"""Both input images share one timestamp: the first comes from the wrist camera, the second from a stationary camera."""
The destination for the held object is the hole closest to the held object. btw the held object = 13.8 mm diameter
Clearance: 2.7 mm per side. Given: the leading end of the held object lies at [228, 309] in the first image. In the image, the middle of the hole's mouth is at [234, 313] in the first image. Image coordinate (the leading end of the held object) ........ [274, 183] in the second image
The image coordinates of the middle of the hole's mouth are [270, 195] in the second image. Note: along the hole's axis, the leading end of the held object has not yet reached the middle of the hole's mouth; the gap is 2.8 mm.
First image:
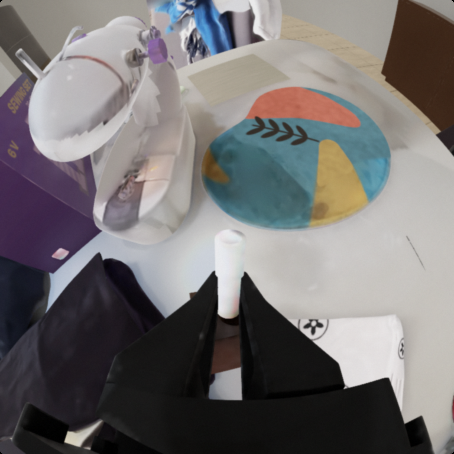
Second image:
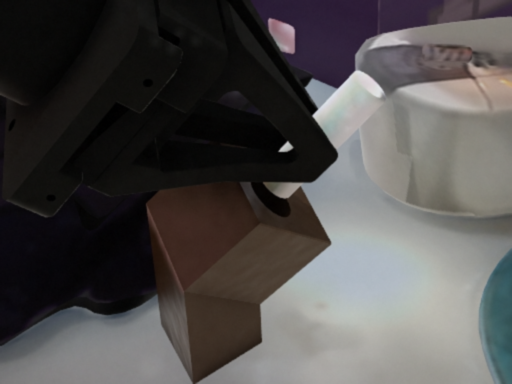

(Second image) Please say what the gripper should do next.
Swing the held object's rear end 3 deg toward the bottom of the picture and 4 deg away from the viewer, pivoting on its leading end. Shift the held object 2.1 mm toward the bottom of the picture and 3.0 mm toward the viewer. Then guide it straight in.
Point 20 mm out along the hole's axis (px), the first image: [235, 287]
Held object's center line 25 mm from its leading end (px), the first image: [229, 278]
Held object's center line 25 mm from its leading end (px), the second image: [320, 136]
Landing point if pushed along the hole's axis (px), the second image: [269, 188]
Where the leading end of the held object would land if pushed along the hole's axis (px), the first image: [228, 312]

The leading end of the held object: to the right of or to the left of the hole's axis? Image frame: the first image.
Left

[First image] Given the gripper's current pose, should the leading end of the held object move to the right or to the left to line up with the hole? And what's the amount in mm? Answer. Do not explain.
3.7 mm right

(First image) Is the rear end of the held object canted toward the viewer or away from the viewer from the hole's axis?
Toward

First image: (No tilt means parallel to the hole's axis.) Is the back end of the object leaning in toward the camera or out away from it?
toward
